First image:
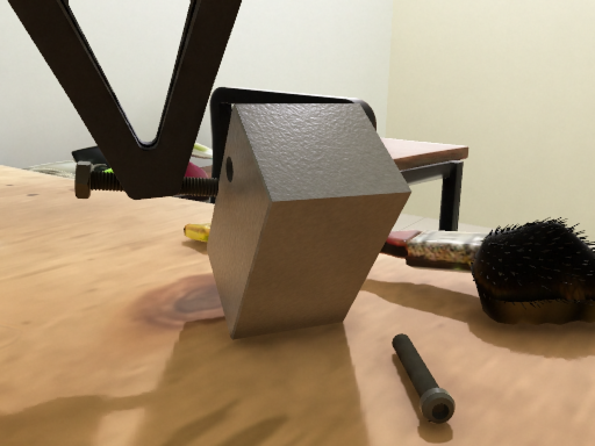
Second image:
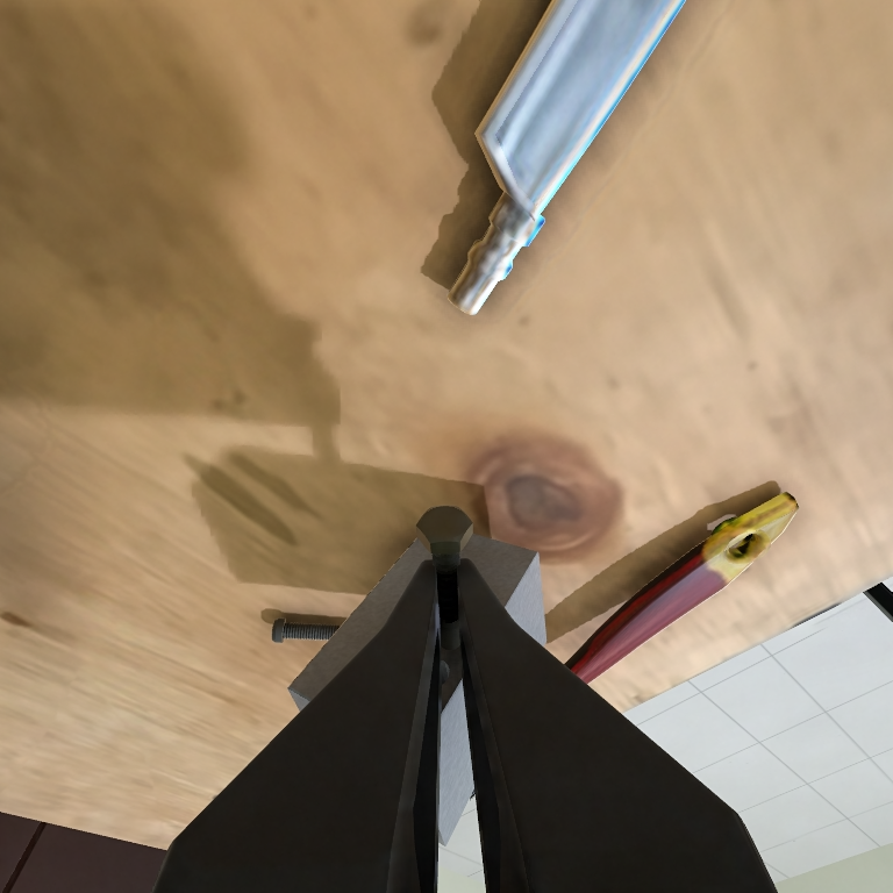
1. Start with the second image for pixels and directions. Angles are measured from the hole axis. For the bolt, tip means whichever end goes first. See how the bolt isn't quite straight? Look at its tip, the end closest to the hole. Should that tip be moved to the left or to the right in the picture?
Right

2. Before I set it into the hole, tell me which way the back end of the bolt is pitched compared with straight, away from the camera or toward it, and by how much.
Toward the camera by 6.6°

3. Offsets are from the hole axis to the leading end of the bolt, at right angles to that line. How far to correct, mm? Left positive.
6.1 mm

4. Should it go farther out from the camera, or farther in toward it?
Farther in toward the camera, 5.5 mm.

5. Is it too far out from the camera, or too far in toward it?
Too far out from the camera, 5.5 mm.

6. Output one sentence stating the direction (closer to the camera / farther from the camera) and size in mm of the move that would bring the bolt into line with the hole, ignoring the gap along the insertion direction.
Move it 5.5 mm closer to the camera.
